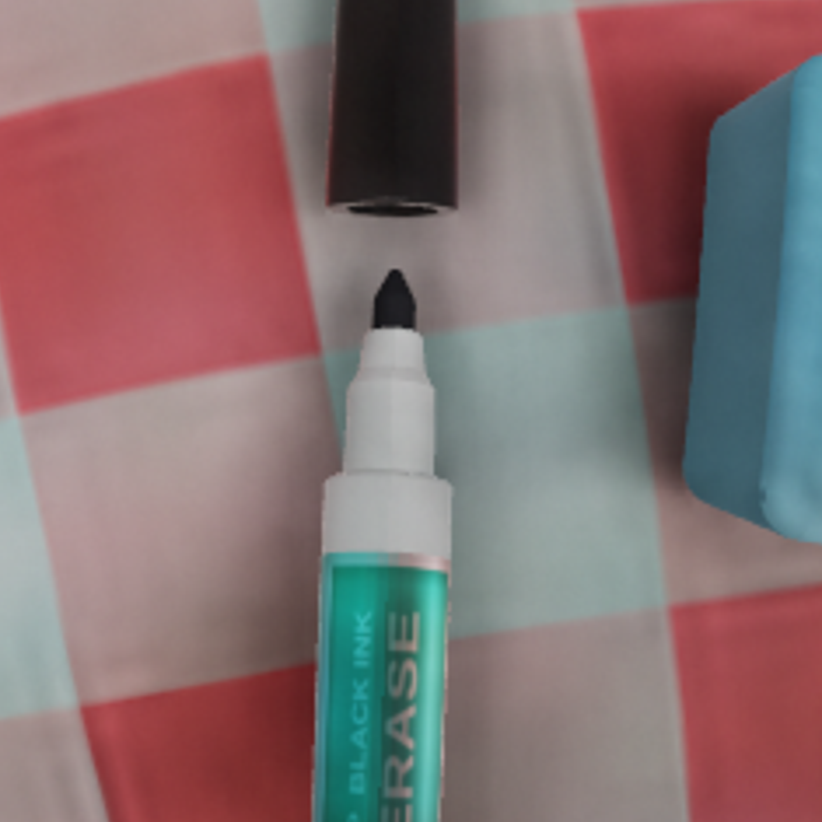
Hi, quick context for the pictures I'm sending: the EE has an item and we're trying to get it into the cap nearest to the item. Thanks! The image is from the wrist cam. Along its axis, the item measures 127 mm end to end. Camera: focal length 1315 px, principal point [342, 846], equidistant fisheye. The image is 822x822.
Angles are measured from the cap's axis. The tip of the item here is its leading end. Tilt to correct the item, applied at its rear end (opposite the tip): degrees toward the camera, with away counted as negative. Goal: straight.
-14°
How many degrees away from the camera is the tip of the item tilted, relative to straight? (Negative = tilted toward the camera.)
14°
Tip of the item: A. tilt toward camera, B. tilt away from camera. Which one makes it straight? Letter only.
A
